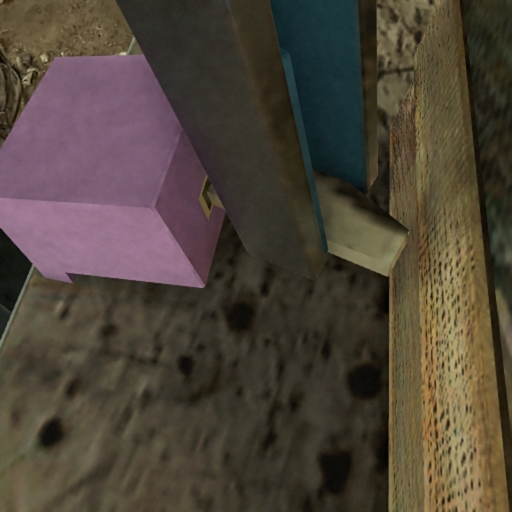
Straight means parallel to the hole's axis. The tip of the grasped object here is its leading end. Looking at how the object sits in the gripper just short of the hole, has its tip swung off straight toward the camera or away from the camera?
Its tip has swung 13° away from the camera.
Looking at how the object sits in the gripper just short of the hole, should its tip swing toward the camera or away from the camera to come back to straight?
Its tip should swing 13° toward the camera.
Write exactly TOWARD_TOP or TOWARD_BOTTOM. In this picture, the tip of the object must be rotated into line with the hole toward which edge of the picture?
TOWARD_BOTTOM
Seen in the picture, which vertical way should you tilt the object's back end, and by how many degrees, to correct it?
Up, 16°
